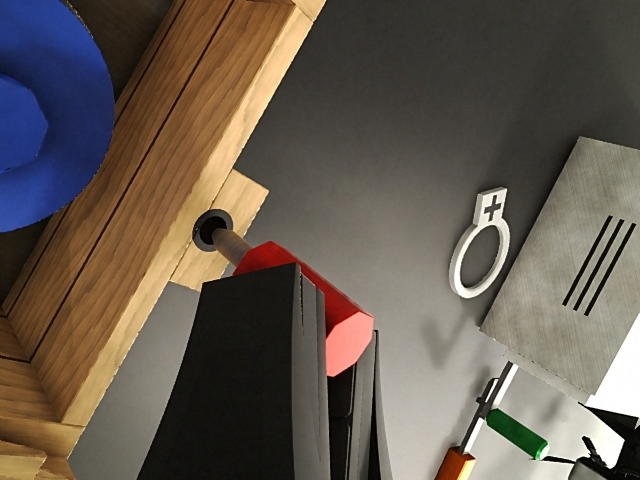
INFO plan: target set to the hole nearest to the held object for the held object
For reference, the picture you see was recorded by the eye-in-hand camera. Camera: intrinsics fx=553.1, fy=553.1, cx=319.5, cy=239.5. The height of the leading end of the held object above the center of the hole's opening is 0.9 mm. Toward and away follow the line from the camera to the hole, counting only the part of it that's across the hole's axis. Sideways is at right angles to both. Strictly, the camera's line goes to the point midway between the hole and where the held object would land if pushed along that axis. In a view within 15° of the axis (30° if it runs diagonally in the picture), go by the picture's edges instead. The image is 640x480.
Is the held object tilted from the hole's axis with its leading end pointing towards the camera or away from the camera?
towards
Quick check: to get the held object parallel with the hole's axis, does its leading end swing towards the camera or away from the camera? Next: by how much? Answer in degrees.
7° away
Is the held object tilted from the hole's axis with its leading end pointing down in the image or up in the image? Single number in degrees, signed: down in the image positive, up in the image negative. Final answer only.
-4
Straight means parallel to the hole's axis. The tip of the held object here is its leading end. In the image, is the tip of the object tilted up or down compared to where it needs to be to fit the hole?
up
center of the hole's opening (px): (213, 230)
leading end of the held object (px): (216, 233)
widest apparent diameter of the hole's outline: 31 px
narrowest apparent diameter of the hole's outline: 25 px
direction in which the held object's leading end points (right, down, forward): [-0.64, -0.46, 0.62]
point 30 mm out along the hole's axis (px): (286, 281)
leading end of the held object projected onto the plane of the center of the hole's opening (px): (214, 232)
